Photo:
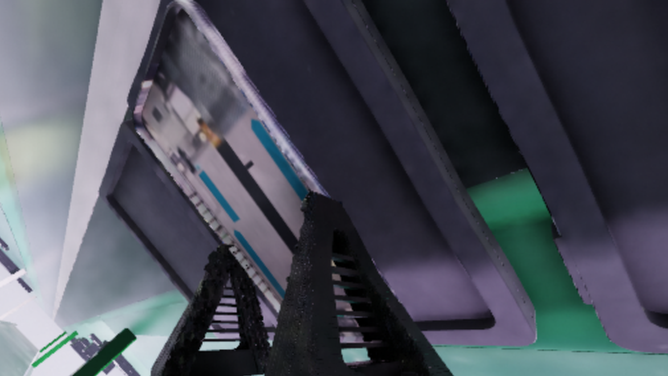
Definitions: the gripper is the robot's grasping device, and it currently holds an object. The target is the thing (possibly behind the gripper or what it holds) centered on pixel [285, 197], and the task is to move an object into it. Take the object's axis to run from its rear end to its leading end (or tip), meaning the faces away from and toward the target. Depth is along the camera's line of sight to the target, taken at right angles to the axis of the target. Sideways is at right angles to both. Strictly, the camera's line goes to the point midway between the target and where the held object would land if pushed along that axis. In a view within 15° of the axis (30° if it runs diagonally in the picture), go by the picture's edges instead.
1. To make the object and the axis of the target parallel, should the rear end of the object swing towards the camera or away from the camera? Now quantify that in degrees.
towards, 1 degree
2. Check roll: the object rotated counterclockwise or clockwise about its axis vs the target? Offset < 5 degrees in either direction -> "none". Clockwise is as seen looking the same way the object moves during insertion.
none
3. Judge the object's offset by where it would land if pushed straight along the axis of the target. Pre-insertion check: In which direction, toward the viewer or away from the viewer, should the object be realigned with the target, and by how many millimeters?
Away from the viewer, 15.0 mm
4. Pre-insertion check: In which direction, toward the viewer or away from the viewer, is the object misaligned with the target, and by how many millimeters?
Toward the viewer, 15.0 mm
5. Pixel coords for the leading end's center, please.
[266, 213]
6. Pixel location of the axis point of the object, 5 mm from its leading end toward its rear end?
[260, 218]
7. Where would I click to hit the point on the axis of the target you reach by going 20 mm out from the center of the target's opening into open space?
[268, 212]
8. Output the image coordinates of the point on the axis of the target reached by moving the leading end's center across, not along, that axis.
[252, 226]
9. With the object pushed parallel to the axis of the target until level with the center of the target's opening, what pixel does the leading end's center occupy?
[299, 183]
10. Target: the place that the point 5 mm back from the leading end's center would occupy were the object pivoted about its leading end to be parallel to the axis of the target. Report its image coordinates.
[260, 218]
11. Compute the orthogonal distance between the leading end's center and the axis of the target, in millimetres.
15.0 mm
